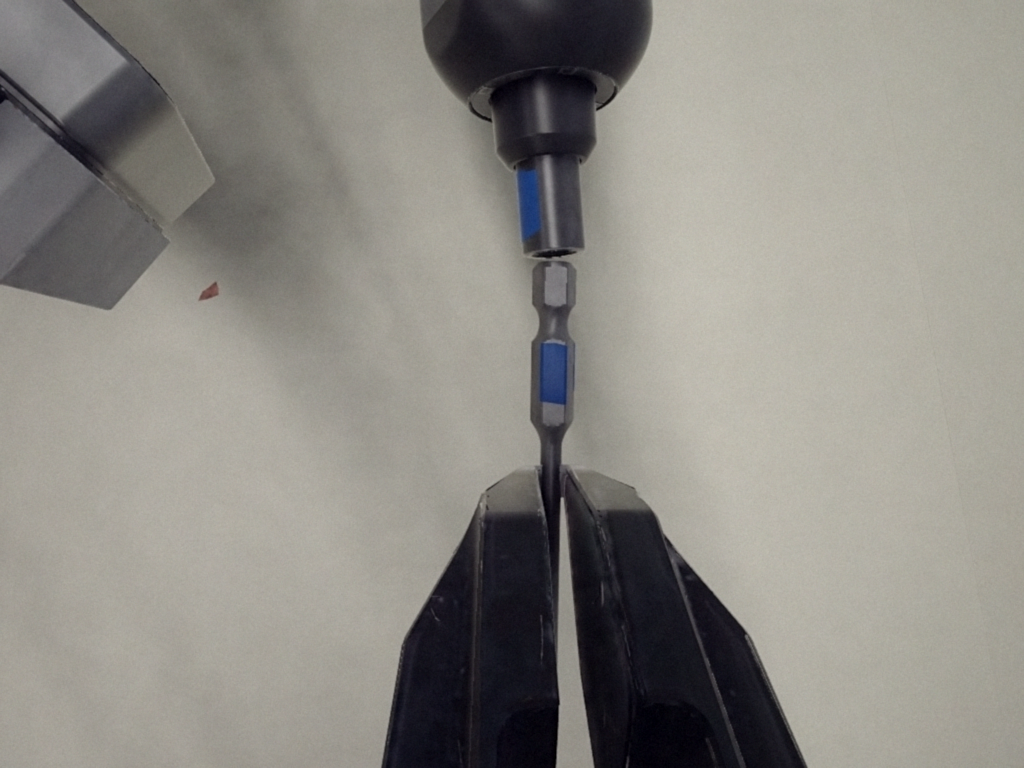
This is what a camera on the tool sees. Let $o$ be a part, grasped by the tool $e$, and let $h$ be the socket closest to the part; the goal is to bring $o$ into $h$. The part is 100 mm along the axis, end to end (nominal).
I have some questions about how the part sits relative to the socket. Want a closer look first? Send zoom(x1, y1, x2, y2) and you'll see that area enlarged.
zoom(470, 230, 670, 430)
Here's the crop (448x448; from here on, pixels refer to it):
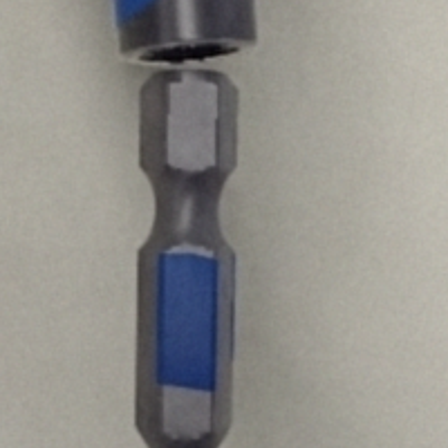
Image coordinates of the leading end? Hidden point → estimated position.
(189, 72)
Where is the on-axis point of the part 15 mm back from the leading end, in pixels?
(185, 282)
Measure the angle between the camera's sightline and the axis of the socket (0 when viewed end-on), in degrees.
83
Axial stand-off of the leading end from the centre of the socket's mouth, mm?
1.5 mm
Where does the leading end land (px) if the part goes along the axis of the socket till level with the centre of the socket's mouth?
(187, 50)
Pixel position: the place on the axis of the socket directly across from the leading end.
(190, 75)
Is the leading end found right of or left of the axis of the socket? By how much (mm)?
0.0 mm
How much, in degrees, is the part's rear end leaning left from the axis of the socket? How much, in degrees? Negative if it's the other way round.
5
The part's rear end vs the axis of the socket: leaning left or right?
Left
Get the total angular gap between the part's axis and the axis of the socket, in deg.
5
